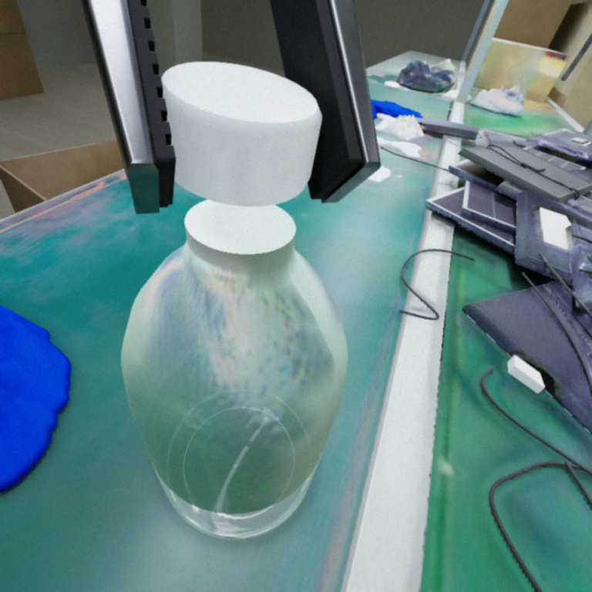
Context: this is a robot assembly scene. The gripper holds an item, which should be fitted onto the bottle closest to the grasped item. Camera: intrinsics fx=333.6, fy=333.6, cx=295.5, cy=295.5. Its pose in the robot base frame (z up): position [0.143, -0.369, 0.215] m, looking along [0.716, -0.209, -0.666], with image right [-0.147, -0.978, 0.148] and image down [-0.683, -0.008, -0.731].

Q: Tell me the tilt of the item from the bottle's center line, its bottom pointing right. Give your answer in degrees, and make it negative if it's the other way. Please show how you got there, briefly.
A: Bottom at (238, 165)
10 mm back along its center line: (241, 123)
If it were straight, that would be at (240, 121)
The difference has a component of 1.6 px right
At about 4.5 px/mm, that's 1.6 / 4.5 = 0.4 mm
Its top leans asin(0.4 / 10) = 2° that way, so its bottom points left
=> -2
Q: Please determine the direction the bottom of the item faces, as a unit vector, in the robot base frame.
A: [0.11, 0.03, -0.99]
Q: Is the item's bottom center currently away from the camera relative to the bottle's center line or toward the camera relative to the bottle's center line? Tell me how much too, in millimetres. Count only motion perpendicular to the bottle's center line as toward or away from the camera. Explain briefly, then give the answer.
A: Bottom at (238, 165), bottle at (241, 221)
Gap along the axis ≈ 14.9 mm
Pushed straight on, it lands at (236, 218)
Its miss has a component of 3.0 px away from the camera
Scale that way ≈ 1.87 px/mm
Offset = 3.0 / 1.87 = 1.6 mm
=> Away, 1.6 mm
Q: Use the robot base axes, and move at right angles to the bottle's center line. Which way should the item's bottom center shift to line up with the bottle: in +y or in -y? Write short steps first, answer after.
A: Move right ≈ 1.4 mm, along [-0.05, -1.00, 0.00]
Move away from the camera ≈ -1.6 mm, along [1.00, -0.05, 0.00]
y: 1.4 × -1.0 + -1.6 × -0.05 = -1.3 mm
=> -y
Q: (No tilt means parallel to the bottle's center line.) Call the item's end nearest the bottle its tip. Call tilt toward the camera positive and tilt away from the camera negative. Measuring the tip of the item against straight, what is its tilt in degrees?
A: -6°
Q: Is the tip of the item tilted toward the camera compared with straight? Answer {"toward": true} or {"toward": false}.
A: {"toward": false}
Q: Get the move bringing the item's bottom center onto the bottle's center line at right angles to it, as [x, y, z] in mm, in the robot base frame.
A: [-1.7, -1.3, 0.0]
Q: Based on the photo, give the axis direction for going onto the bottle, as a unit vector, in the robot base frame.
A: [0.00, 0.00, -1.00]
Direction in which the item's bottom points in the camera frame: [-0.19, 0.65, 0.73]
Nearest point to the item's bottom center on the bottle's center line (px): (244, 168)
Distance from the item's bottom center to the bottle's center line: 2.1 mm
